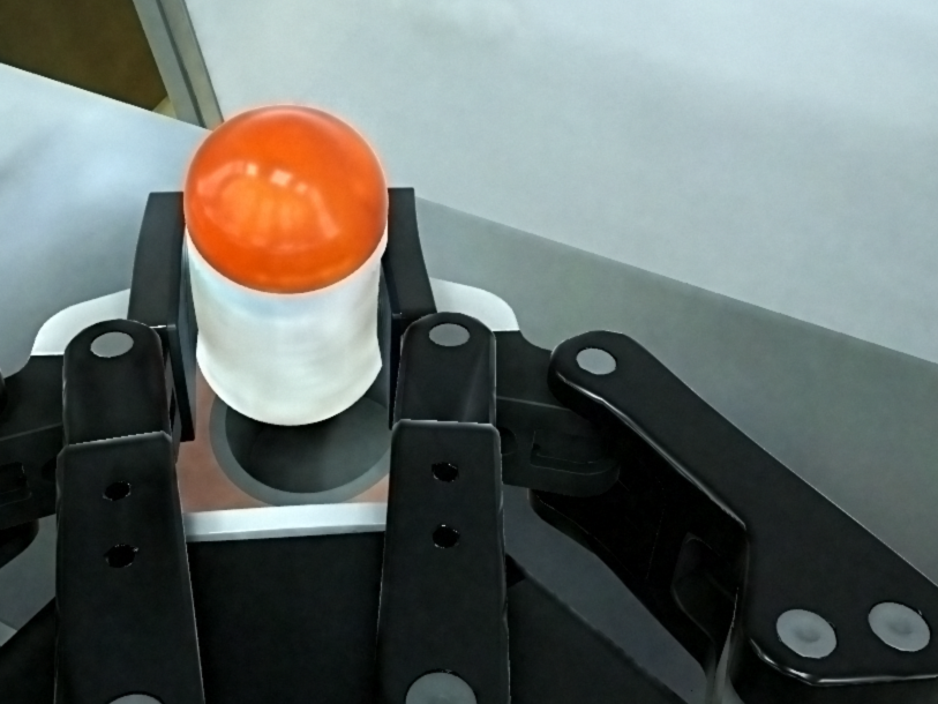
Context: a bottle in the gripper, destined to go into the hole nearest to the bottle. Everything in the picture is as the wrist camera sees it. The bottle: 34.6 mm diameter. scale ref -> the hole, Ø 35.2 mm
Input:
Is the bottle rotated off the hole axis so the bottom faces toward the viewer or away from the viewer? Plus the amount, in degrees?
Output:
away, 11°
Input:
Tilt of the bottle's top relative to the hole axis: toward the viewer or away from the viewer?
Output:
toward
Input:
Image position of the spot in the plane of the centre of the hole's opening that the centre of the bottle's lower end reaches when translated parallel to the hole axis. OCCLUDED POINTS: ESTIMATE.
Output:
(312, 403)
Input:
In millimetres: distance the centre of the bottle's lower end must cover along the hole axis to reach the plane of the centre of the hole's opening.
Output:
23.2 mm
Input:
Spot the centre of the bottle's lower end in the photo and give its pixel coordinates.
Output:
(292, 339)
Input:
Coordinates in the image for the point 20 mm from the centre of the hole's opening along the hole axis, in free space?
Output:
(296, 357)
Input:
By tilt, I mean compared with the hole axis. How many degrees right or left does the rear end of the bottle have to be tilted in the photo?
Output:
6° left.
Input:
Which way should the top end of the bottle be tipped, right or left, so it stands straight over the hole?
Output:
It should be tipped left.
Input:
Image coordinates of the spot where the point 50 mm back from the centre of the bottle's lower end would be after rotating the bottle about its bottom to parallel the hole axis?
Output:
(233, 148)
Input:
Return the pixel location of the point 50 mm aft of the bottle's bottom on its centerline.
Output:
(286, 189)
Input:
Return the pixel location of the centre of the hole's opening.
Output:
(313, 411)
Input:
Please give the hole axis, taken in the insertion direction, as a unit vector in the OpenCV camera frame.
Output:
[0.05, 0.60, 0.80]
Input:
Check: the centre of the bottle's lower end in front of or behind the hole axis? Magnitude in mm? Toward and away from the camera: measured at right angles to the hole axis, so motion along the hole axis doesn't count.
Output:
behind, 1.9 mm
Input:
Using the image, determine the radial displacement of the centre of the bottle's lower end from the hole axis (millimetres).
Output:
1.9 mm
